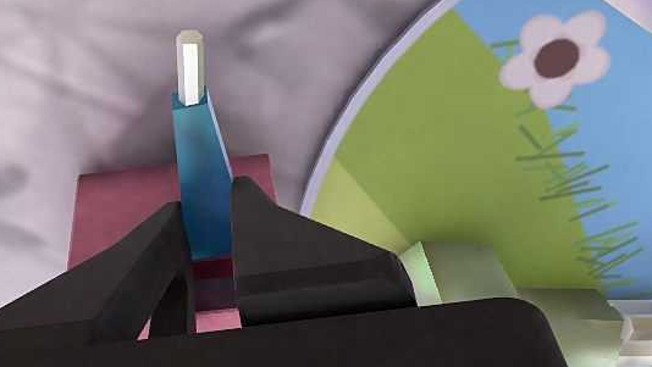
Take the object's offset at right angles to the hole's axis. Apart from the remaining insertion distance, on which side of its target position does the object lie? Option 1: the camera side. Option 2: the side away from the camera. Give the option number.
2
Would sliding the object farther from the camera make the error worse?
Yes
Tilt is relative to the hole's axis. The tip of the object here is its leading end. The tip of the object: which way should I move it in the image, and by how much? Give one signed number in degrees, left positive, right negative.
2°
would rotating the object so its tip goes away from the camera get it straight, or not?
no
